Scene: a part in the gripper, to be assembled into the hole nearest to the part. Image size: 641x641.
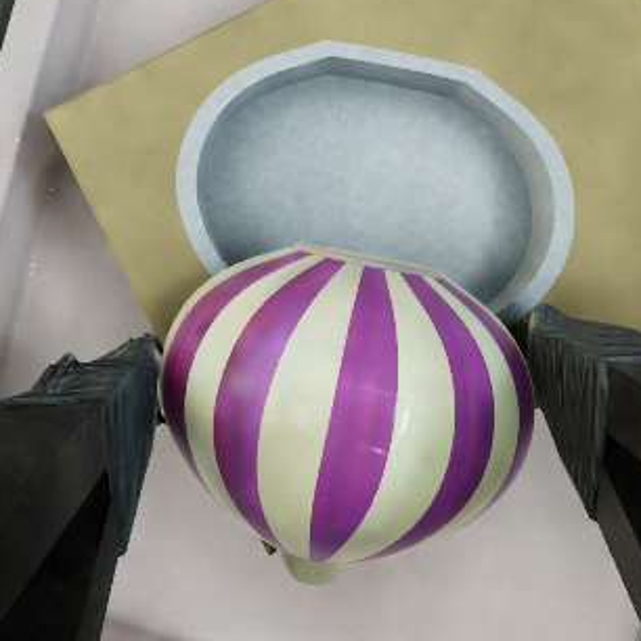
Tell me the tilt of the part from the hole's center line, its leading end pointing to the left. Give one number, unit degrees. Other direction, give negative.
0
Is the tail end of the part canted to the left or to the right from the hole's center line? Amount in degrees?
0 degrees
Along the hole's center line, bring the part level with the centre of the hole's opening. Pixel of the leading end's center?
(341, 391)
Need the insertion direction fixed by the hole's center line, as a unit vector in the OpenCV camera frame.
[-0.02, 0.10, 1.00]
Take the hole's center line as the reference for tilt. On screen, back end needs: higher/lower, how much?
Higher, 5°
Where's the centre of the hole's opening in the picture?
(374, 202)
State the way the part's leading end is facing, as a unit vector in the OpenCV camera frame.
[-0.02, 0.00, 1.00]
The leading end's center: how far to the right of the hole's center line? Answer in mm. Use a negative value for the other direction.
-5.4
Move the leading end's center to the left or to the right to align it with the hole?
Right
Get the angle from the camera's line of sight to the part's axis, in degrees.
12
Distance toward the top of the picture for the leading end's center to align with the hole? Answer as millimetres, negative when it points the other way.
29.9
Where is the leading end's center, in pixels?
(342, 393)
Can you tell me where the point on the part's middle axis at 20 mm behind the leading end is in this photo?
(353, 424)
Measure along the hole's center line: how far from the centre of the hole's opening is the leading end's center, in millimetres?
Can't tell exactly when looking along the axis: probably 0 to 9 mm. A look from the side would help.
